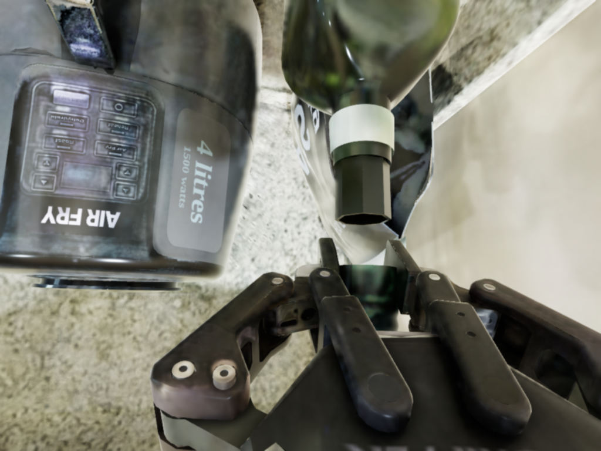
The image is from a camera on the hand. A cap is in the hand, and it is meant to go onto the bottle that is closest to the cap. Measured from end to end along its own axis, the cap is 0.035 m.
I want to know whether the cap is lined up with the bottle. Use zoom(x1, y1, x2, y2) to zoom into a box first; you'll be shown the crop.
zoom(300, 210, 440, 350)
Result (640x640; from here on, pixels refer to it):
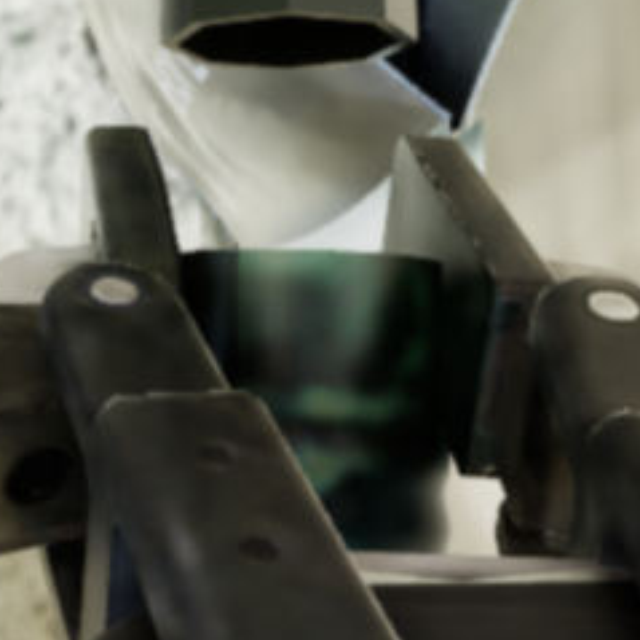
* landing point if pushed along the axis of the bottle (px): [288, 67]
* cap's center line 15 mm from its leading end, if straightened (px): [294, 408]
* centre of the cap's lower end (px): [291, 262]
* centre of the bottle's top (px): [286, 43]
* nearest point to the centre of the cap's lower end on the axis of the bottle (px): [289, 252]
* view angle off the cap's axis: 85°
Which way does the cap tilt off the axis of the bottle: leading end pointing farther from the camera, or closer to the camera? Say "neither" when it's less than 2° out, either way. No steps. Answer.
neither
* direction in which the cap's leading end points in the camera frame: [0.03, -0.98, 0.21]
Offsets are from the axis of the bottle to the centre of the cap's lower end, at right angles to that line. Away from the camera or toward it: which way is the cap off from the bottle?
away
